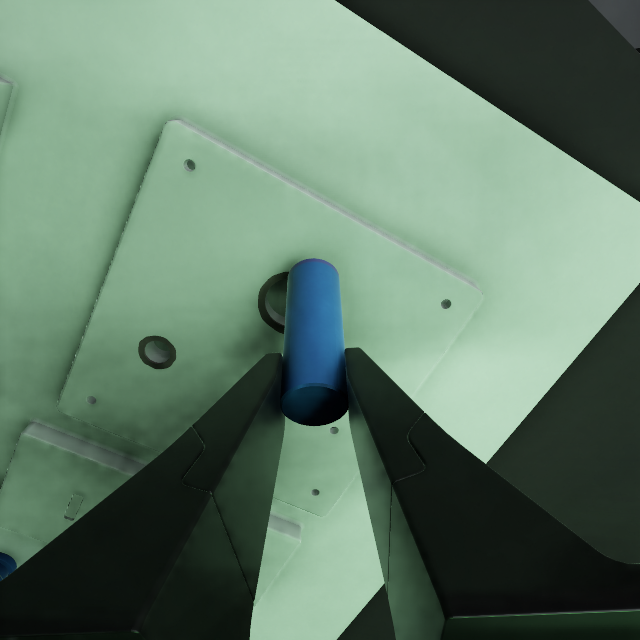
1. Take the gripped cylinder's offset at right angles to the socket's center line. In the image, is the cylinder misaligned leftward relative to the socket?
No

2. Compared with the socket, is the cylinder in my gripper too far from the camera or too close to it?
It's too close to the camera.

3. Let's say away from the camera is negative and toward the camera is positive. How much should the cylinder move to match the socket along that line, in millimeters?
-10.0 mm

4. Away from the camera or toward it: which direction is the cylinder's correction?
Away from the camera.

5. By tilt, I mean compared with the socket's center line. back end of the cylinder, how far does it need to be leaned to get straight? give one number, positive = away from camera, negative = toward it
-19.1°

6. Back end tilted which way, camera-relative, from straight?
Away from the camera.

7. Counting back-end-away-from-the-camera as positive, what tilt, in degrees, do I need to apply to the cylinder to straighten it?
-19.1 degrees
